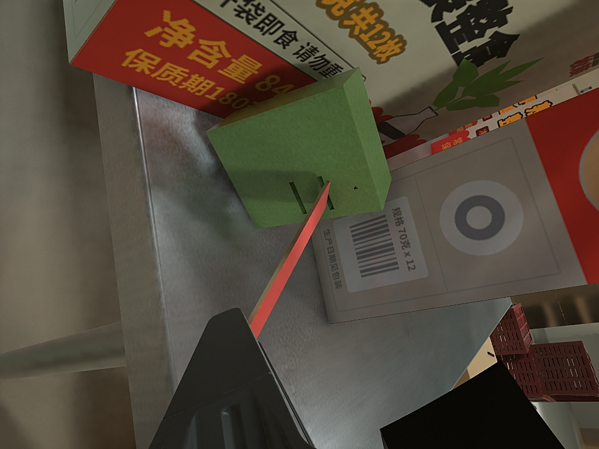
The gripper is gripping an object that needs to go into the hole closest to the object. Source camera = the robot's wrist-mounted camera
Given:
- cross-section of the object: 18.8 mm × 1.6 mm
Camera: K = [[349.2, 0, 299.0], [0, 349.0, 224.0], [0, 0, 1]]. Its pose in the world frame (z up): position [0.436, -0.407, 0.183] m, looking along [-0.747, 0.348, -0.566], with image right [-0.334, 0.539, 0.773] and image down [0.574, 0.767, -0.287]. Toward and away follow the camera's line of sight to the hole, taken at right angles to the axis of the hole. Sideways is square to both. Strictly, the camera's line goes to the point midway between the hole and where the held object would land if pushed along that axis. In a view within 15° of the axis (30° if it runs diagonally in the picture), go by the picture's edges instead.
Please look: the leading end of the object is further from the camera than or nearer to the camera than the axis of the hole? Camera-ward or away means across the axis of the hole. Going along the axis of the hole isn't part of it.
nearer
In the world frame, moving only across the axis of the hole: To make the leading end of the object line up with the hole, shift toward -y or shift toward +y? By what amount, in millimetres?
+y, 1.3 mm
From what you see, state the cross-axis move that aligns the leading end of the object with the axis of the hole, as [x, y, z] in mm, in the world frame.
[0.0, 1.3, -2.7]
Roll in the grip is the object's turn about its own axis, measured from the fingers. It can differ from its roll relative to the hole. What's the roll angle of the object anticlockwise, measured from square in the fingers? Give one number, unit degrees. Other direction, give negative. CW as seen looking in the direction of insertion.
-18
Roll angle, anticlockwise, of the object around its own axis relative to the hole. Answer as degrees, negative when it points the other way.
-31
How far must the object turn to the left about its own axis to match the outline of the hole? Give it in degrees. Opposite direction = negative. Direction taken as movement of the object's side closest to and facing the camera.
31
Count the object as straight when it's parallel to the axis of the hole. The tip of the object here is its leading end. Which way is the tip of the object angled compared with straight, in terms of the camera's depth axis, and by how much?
Toward the camera, 10°
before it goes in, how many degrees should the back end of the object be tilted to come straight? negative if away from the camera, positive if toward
+10°
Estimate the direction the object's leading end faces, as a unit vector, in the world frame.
[-0.99, -0.09, 0.14]
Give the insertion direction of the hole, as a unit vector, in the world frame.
[-1.00, 0.00, 0.00]
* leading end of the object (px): [326, 193]
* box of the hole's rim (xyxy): [316, 175, 334, 210]
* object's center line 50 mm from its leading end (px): [284, 270]
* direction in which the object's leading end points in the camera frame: [0.39, -0.68, 0.63]
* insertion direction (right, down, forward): [0.33, -0.57, 0.75]
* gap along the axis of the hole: 4.1 mm
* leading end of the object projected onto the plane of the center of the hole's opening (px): [328, 189]
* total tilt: 10°
